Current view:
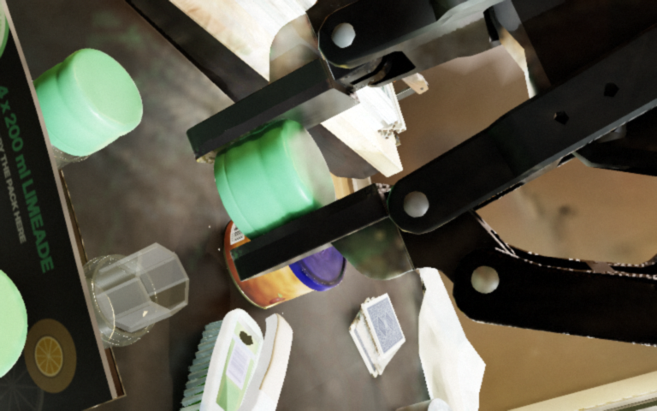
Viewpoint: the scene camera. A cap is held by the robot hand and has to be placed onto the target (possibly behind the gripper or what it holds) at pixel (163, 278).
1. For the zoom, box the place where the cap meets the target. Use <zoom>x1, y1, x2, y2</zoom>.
<zoom>10, 31, 390, 411</zoom>
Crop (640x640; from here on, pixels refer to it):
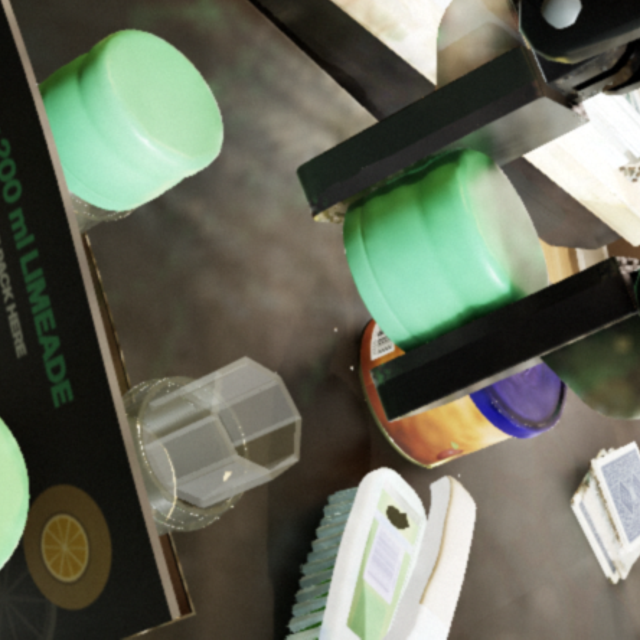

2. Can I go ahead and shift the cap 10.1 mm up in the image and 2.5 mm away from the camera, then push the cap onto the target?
Not yet. That move goes the wrong way. Tilt the cap's tail end 4.1° toward the camera, pivoting on its leading end. Move the cap 10.1 mm down in the image and 2.5 mm away from the camera. Then guide it straight on.
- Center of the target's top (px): (258, 416)
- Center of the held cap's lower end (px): (396, 278)
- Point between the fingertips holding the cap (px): (372, 294)
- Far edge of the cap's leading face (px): (428, 266)
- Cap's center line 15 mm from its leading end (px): (486, 236)
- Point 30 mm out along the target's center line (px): (410, 349)
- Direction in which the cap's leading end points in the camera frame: [-0.87, 0.38, 0.30]
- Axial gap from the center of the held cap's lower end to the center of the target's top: 34.2 mm
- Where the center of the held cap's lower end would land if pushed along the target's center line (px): (221, 363)
